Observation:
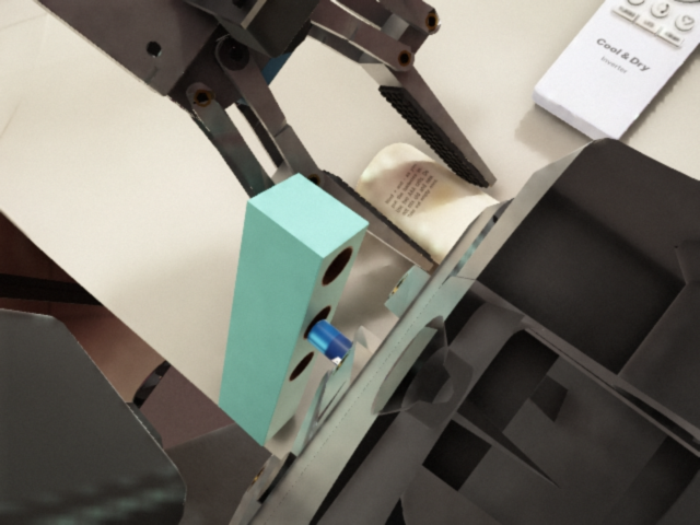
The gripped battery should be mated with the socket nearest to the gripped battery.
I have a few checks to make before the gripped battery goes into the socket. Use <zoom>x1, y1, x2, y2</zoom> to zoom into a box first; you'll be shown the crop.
<zoom>250, 260, 360, 370</zoom>
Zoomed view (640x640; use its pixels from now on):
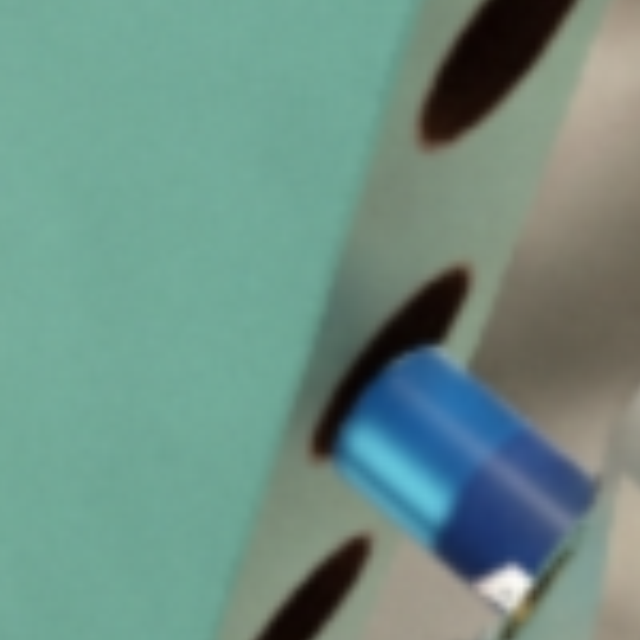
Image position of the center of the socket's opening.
(392, 363)
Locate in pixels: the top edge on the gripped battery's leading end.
(432, 343)
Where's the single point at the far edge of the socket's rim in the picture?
(413, 381)
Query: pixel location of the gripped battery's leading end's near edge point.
(361, 389)
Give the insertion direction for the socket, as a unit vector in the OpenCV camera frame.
[-0.77, -0.57, 0.27]
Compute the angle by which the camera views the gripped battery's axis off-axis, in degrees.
71
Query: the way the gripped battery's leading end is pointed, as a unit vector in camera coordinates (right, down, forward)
[-0.75, -0.56, 0.35]
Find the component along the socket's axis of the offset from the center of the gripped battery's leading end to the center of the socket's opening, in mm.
3.0
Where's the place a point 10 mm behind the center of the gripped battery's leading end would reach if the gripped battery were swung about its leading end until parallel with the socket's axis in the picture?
(500, 501)
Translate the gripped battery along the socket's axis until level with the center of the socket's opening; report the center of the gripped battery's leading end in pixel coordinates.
(346, 376)
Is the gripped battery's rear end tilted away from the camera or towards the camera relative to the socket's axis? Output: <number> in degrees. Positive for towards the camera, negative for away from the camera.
5
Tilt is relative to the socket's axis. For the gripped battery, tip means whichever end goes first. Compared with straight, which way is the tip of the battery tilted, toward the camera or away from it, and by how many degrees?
Away from the camera, 5°
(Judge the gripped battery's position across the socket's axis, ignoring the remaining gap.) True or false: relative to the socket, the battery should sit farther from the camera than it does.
True
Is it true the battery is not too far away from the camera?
Yes
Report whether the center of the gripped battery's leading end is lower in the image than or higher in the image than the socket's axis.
lower
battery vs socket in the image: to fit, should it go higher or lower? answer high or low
high
